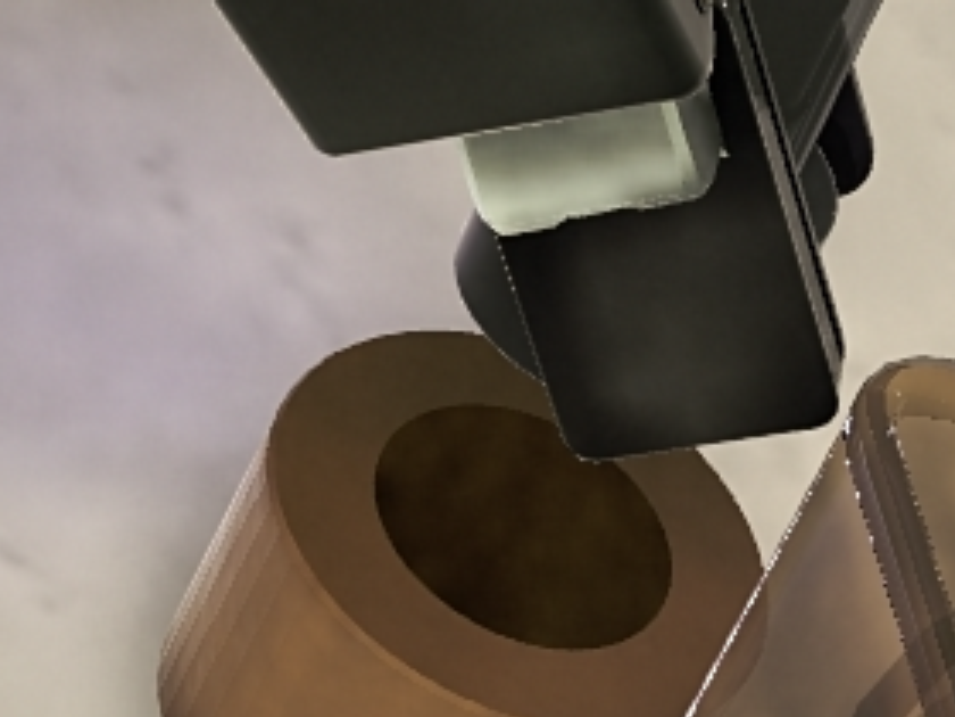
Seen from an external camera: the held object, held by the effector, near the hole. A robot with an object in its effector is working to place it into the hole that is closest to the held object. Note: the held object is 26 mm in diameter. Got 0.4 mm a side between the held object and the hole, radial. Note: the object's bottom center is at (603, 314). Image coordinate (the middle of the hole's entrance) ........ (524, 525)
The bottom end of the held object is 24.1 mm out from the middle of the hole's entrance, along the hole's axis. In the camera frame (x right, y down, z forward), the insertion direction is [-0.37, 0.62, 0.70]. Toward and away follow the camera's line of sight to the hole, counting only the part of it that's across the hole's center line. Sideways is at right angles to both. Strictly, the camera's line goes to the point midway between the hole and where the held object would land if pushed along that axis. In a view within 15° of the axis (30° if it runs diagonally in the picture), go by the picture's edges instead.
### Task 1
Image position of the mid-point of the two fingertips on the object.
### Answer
(729, 306)
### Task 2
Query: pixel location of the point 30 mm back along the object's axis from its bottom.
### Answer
(752, 9)
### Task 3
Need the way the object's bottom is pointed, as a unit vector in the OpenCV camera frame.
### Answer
[-0.35, 0.69, 0.63]
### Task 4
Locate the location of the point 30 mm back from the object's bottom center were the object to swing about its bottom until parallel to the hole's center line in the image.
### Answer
(759, 34)
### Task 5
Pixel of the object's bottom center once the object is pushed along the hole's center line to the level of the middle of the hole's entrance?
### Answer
(490, 518)
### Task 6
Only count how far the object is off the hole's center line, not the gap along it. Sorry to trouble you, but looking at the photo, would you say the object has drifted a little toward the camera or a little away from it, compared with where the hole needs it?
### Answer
toward
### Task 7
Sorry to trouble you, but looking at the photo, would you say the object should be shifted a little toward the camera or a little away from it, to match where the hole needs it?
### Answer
away
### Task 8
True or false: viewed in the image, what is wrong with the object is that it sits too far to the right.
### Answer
False
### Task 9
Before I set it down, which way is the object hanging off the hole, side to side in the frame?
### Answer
Left
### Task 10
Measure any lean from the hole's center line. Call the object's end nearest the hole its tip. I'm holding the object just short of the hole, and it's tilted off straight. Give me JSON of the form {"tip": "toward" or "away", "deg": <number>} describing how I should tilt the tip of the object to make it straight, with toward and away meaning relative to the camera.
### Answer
{"tip": "away", "deg": 4.7}
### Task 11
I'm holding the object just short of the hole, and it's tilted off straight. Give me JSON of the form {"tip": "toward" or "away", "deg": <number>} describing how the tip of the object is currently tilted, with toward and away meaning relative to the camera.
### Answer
{"tip": "toward", "deg": 4.7}
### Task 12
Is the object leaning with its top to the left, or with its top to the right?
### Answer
Top to the left
